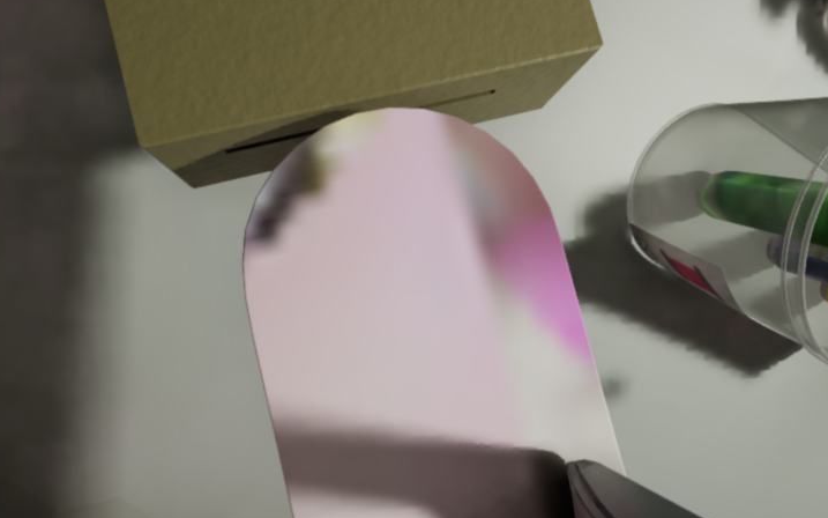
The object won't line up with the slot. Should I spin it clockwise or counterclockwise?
Spin it 5° clockwise.
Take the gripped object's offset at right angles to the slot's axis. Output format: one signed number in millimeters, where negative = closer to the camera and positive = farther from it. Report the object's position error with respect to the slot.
-11
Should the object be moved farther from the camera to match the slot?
Yes
